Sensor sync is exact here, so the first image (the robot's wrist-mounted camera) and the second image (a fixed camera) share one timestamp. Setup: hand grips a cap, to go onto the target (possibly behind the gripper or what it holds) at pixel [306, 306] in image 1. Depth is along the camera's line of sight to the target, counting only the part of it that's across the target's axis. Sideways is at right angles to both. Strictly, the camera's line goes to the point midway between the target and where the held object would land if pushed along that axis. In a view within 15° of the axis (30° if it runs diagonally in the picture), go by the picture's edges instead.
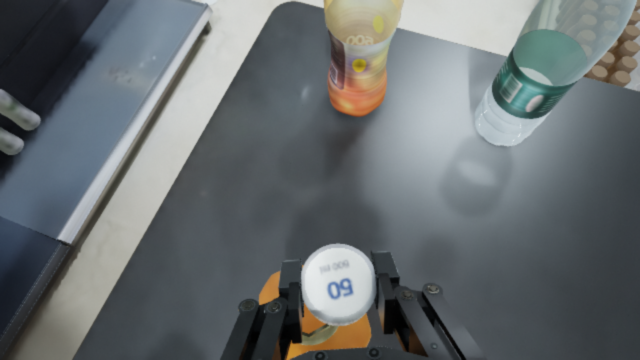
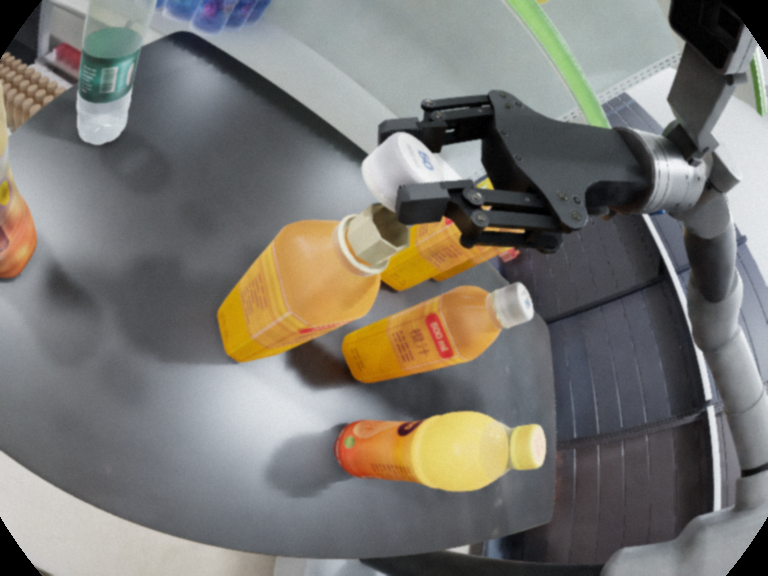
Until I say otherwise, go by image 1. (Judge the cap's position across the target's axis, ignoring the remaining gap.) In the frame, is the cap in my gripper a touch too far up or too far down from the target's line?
up
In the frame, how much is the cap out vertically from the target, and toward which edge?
7.2 mm, toward the top edge
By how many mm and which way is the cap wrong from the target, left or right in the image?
14.9 mm right
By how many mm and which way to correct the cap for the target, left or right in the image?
14.9 mm left
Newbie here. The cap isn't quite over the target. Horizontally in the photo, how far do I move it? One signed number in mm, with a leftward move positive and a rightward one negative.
+14.9 mm
